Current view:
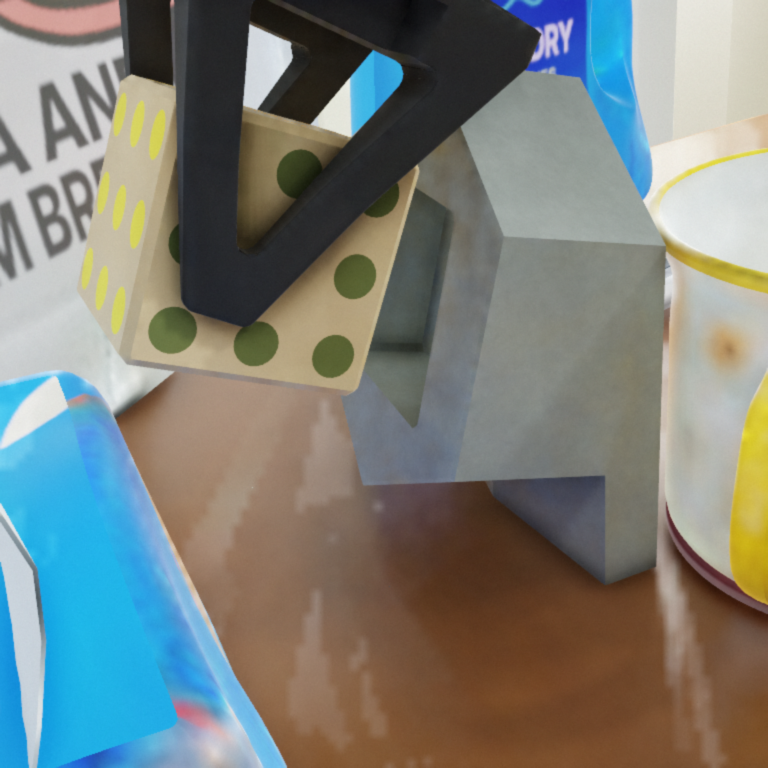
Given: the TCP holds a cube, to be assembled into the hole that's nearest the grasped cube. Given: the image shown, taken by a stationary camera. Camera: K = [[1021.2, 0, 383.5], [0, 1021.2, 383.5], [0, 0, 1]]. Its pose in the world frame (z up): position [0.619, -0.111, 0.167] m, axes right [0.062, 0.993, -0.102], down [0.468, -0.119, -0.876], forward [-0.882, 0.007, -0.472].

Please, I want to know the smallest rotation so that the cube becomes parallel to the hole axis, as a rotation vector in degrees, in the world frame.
[10, 2, -3]
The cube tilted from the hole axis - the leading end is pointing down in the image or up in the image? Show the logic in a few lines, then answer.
Leading end at (344, 256)
50 mm back along its center line: (136, 210)
If it were straight, that would be at (128, 245)
The difference has a component of 34.4 px up in the image
At about 4.68 px/mm, that's 34.4 / 4.68 = 7.4 mm
Its tail end leans asin(7.4 / 50) = 9° that way, so its leading end points down in the image
Answer: Down
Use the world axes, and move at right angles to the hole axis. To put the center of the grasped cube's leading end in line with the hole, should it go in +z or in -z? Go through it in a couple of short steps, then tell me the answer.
Move down in the image ≈ 7.7 mm, along [0.37, -0.16, -0.92]
Move away from the camera ≈ 15.1 mm, along [-0.89, -0.35, -0.30]
z: 7.7 × -0.92 + 15.1 × -0.3 = -11.6 mm
Answer: -z
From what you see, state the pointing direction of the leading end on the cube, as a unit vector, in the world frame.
[-0.31, 0.85, -0.43]
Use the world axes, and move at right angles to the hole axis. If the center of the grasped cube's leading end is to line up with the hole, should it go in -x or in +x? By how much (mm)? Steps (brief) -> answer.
Move down in the image ≈ 7.7 mm, along [0.37, -0.16, -0.92]
Move away from the camera ≈ 15.1 mm, along [-0.89, -0.35, -0.30]
x: 7.7 × 0.37 + 15.1 × -0.89 = -10.6 mm
Answer: -x, 10.6 mm
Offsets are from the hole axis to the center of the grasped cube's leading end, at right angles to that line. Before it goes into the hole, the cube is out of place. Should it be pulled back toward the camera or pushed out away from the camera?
Pushed out
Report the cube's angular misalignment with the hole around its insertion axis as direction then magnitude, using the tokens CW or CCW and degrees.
CCW 5
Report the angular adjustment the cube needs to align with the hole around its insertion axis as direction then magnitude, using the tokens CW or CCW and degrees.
CW 5
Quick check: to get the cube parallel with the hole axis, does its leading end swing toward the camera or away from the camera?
Toward
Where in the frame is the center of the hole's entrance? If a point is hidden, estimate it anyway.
(393, 289)
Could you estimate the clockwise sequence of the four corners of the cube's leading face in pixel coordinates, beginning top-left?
(330, 132), (425, 163), (358, 397), (279, 329)
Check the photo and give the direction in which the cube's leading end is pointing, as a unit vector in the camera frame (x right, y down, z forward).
[0.87, 0.13, 0.48]
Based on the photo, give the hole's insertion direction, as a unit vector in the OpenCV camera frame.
[0.93, 0.00, 0.38]
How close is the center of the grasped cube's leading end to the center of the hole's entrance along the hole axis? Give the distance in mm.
19.4 mm
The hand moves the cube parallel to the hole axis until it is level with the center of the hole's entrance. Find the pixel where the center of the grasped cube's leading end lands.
(418, 259)
